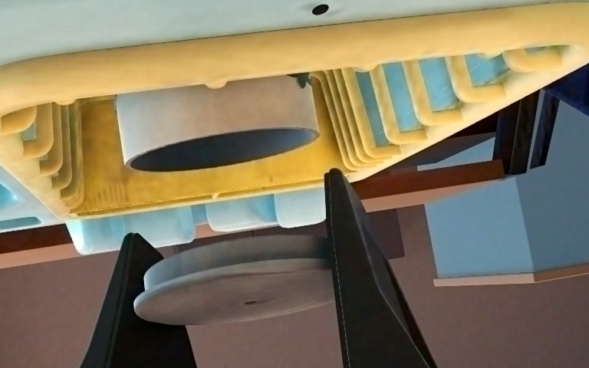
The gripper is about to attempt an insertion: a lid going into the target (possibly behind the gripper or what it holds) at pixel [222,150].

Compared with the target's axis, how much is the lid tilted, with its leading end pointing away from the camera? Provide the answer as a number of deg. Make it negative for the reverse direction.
13
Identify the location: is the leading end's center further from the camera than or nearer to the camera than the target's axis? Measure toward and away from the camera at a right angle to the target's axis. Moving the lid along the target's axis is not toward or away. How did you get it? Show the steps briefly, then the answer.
Leading end at (245, 266), target at (222, 150)
Gap along the axis ≈ 26.8 mm
Pushed straight in, it lands at (224, 138)
Its miss has a component of 11.8 px nearer to the camera
Scale that way ≈ 0.87 px/mm
Offset = 11.8 / 0.87 = 13.6 mm
Final answer: Nearer
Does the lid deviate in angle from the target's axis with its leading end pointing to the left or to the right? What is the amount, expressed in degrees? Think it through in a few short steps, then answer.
Leading end at (245, 266)
10 mm back along its center line: (252, 314)
If it were straight, that would be at (253, 315)
The difference has a component of 1.0 px to the left
At about 4.98 px/mm, that's 1.0 / 4.98 = 0.2 mm
Its tail end leans asin(0.2 / 10) = 1° that way, so its leading end points to the right
Final answer: Right, 1°
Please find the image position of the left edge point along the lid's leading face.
(145, 280)
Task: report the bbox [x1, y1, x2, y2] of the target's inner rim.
[129, 126, 313, 171]
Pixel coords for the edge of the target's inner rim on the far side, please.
(224, 165)
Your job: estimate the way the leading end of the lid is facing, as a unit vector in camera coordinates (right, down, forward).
[-0.13, -0.94, 0.33]
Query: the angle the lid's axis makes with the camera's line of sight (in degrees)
76°
